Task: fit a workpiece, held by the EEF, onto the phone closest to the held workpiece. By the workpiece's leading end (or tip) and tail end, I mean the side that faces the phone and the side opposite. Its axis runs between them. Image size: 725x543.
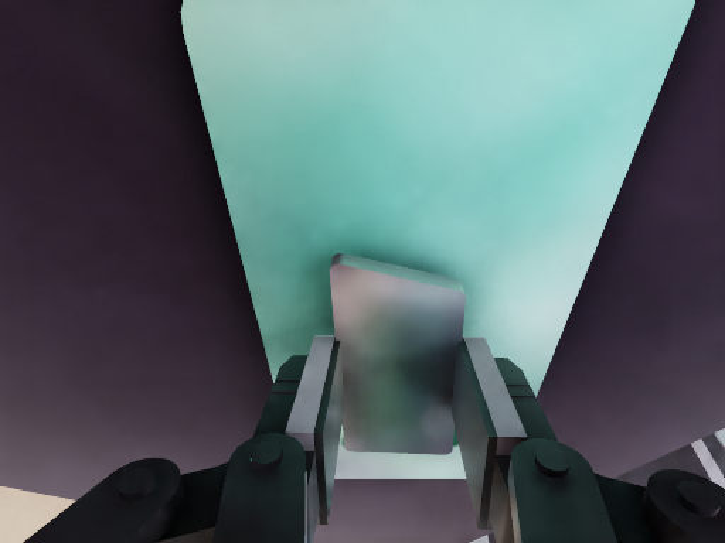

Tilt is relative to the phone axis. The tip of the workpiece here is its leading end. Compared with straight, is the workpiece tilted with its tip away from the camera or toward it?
It's tilted with its tip away from the camera.
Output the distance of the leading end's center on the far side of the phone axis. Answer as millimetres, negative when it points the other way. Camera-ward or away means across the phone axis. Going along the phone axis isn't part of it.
-3
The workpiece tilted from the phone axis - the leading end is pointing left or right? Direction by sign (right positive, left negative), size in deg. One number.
+1
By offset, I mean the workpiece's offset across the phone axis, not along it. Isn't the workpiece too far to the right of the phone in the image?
No
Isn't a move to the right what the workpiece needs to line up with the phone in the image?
Yes
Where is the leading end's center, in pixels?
(397, 356)
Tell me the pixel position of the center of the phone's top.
(410, 339)
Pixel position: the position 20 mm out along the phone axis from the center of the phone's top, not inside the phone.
(417, 404)
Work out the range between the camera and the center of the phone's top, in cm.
12.8 cm
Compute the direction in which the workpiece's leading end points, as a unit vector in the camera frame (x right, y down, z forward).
[0.03, -0.47, 0.88]
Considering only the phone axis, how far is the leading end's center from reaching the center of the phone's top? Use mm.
8 mm
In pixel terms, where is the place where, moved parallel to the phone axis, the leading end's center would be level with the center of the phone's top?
(395, 332)
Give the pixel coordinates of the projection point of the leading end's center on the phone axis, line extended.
(413, 363)
